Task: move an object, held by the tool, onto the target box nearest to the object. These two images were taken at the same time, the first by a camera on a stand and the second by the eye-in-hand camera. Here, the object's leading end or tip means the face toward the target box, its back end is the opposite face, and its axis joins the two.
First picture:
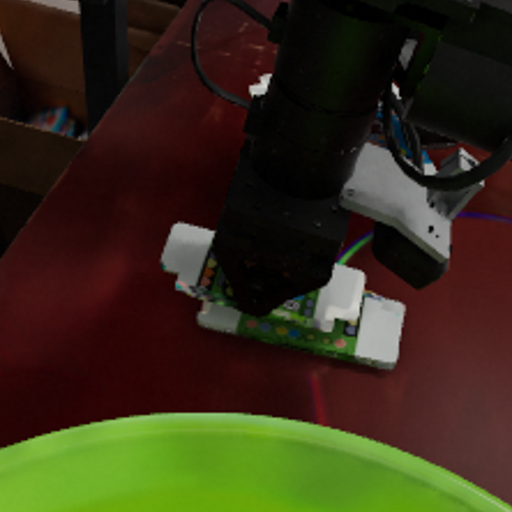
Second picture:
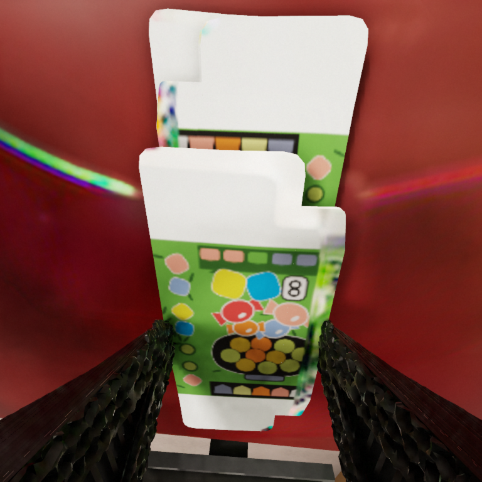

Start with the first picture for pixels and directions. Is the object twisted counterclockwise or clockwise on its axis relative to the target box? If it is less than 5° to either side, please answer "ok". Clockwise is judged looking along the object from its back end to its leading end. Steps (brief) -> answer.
Across its leading end, its midline runs from x=163, y=252 to x=360, y=306
Matched to the target box, that would run from x=163, y=251 to x=360, y=306
So it's rolled about 1° counterclockwise
Final answer: ok
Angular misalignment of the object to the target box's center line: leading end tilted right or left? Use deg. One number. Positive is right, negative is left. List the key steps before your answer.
Leading end at x=262, y=279
10 mm back along its center line: x=264, y=269
If it were straight, that would be at x=263, y=268
The difference has a component of 1.2 px right
At about 1.56 px/mm, that's 1.2 / 1.56 = 0.8 mm
Its back end leans asin(0.8 / 10) = 5° that way, so its leading end points left
Final answer: -5
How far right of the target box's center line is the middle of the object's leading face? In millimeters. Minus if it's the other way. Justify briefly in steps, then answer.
Leading end at x=262, y=279, target box at x=302, y=308
Gap along the axis ≈ 18.9 mm
Pushed straight on, it lands at x=259, y=299
Its miss has a component of 44.9 px left
Scale that way ≈ 1.5 px/mm
Offset = 44.9 / 1.5 = 29.9 mm
Final answer: -29.9
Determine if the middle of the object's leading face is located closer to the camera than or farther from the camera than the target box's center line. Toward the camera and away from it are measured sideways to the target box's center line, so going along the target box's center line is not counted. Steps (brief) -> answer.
The first picture: leading end at x=262, y=279, target box at x=302, y=308
The second picture: leading end at x=244, y=330, target box at x=248, y=239
Let g be the gap along the axis, d the offset away from the first picture's camera, and s the offset to the right in the first picture
s ≈ -29.9 mm
In the first picture it looks 13.0 mm out along the axis: 0.68 g + 0.73 d + 0.03 s = 13.0
In the second picture it looks 0.3 mm across the axis (right is positive): -1.0 d - 0.06 s = 0.3
Solving: g = 18.8 mm, d = 1.5 mm
Final answer: Farther
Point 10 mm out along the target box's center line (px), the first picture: x=305, y=298
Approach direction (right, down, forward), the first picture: [-0.10, 0.65, 0.76]
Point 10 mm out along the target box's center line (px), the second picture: x=247, y=253
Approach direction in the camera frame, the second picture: [0.05, -0.51, 0.86]
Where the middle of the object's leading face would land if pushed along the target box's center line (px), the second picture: x=245, y=296
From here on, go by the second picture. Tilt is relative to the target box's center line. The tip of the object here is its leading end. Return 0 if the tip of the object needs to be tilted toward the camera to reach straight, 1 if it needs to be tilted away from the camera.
0
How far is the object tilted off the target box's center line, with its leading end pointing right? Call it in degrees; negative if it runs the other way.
0
